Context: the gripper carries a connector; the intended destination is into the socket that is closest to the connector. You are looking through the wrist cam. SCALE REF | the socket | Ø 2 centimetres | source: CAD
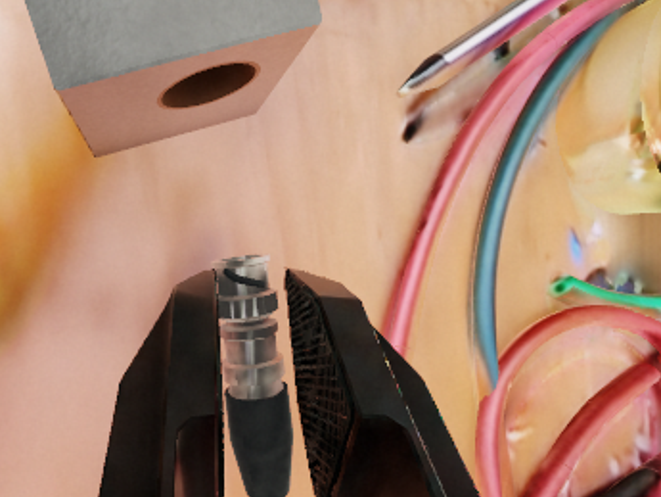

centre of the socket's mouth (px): [208, 87]
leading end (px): [240, 258]
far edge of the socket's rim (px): [211, 101]
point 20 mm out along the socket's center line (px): [235, 185]
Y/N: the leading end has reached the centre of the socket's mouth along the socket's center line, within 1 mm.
no
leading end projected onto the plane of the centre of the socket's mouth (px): [194, 96]
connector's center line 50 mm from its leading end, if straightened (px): [296, 456]
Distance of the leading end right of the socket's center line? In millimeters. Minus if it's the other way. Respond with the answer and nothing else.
-3.3
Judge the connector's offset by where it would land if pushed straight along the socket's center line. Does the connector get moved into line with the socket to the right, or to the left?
right
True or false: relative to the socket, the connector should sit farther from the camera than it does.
False
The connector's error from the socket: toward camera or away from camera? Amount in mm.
Away from camera, 2.7 mm.
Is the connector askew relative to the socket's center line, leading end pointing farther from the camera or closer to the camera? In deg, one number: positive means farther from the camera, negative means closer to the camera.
-1
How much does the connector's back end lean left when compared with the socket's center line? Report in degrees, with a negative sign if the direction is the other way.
9
